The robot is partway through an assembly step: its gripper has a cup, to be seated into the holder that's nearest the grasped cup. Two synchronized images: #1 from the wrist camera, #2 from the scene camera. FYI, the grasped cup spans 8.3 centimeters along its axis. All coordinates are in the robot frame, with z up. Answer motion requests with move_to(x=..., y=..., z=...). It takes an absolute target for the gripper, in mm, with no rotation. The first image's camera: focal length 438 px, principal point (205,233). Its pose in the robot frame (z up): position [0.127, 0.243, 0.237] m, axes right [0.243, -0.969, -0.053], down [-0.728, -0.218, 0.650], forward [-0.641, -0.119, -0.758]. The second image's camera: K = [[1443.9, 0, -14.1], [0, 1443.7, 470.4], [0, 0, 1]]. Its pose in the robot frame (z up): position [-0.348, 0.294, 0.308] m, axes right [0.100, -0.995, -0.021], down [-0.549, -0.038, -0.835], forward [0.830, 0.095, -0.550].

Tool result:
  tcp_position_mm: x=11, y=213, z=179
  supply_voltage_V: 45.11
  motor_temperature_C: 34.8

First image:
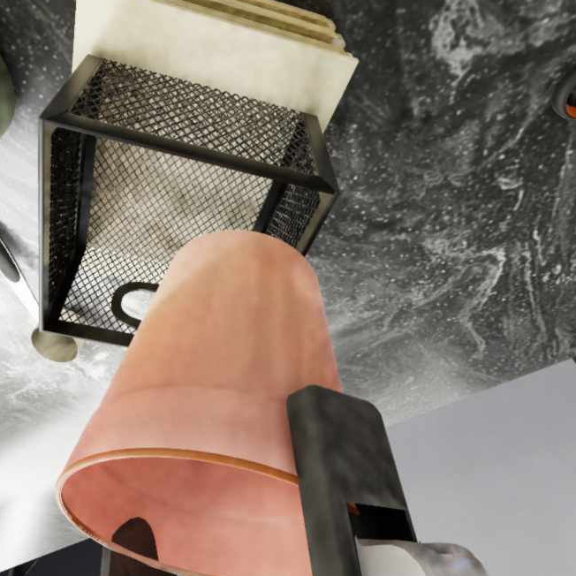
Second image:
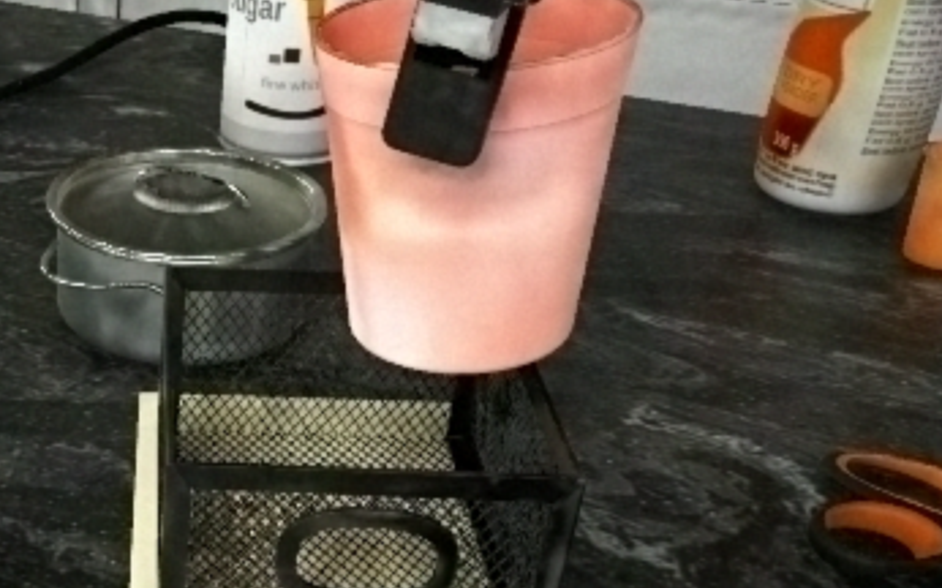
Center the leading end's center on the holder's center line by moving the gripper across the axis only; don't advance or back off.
move_to(x=3, y=242, z=179)
